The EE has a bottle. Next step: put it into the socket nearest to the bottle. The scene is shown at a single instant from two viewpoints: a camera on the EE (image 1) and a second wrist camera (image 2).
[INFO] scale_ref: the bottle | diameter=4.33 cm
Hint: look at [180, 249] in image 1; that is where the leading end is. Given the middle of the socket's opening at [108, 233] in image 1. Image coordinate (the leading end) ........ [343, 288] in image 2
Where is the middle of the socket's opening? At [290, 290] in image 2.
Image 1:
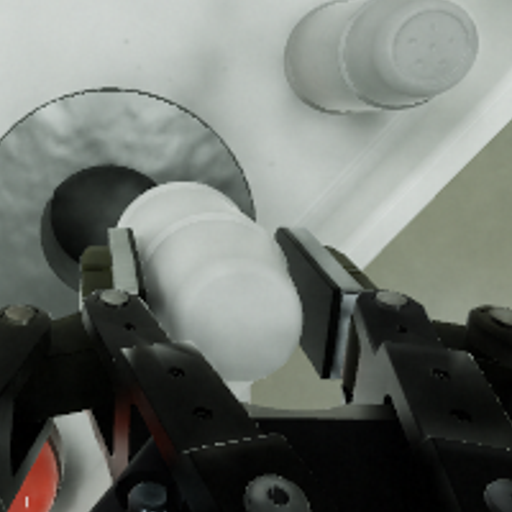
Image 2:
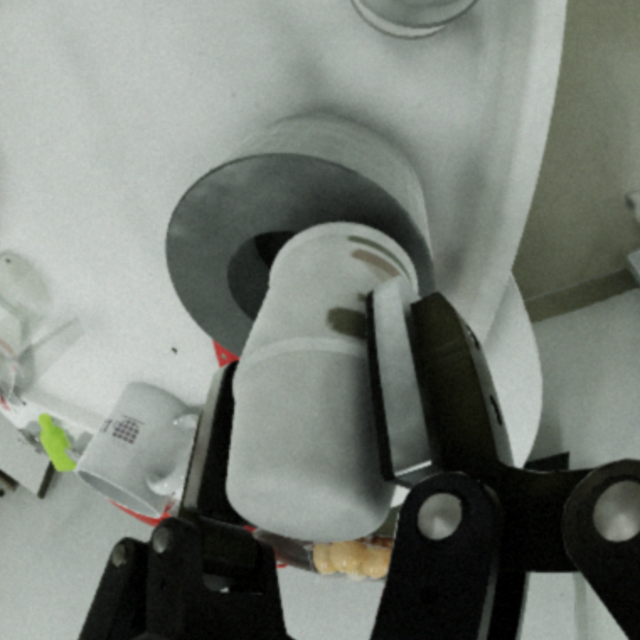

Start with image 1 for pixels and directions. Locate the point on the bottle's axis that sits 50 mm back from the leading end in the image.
[218, 297]
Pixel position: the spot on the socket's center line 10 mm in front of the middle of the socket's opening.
[107, 240]
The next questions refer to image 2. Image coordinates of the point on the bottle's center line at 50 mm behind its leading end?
[320, 431]
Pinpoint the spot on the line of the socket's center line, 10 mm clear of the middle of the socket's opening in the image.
[283, 309]
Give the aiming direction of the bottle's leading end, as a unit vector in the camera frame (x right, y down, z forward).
[0.17, -0.47, 0.86]
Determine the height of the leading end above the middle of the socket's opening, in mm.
12.2 mm
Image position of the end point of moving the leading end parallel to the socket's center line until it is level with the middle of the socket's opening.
[347, 265]
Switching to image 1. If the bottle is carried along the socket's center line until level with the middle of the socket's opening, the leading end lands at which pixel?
[177, 239]
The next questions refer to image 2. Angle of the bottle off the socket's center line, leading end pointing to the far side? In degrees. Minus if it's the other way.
5
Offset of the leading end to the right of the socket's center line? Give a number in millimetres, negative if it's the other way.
15.7
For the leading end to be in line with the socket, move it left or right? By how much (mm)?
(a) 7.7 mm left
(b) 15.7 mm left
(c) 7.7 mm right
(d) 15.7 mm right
b
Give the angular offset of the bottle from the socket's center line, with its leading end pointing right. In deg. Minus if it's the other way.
-1
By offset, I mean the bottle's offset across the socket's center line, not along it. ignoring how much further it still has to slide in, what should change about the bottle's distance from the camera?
make it farther
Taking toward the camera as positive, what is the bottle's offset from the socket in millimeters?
16.9 mm
